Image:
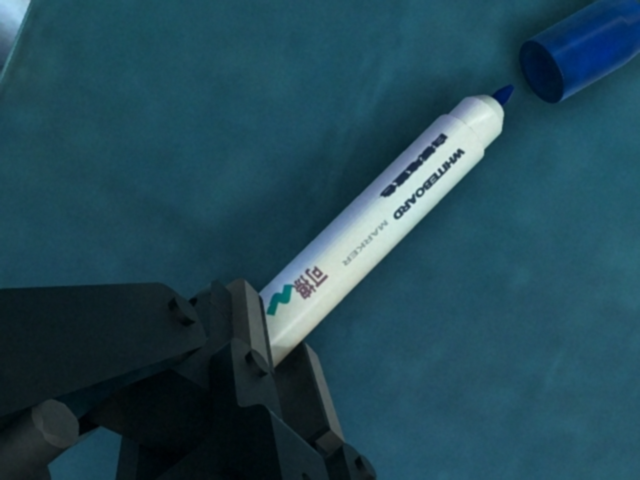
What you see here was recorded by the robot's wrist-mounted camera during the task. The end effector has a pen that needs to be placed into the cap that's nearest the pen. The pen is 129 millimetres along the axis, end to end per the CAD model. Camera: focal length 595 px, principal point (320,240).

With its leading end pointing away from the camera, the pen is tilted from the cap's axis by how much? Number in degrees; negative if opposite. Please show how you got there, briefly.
If it were straight, the pen would be seen about 65° from end-on
It's seen about 59° from end-on
Its tail end leans 65 - 59 = 6° closer to the camera, so its leading end points farther from the camera
Answer: 6
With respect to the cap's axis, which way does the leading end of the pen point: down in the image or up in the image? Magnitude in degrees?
14° up
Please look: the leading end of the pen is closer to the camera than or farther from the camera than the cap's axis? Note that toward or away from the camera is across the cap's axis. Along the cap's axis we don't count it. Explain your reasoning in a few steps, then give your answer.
Leading end at (511,87), cap at (539,73)
Gap along the axis ≈ 11.4 mm
Pushed straight in, it lands at (547,66)
Its miss has a component of 9.5 px closer to the camera
Scale that way ≈ 1.91 px/mm
Offset = 9.5 / 1.91 = 5.0 mm
Answer: closer
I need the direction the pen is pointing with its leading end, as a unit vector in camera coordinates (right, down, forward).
[0.71, -0.69, 0.15]
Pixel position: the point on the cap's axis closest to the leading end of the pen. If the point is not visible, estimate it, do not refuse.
(505,92)
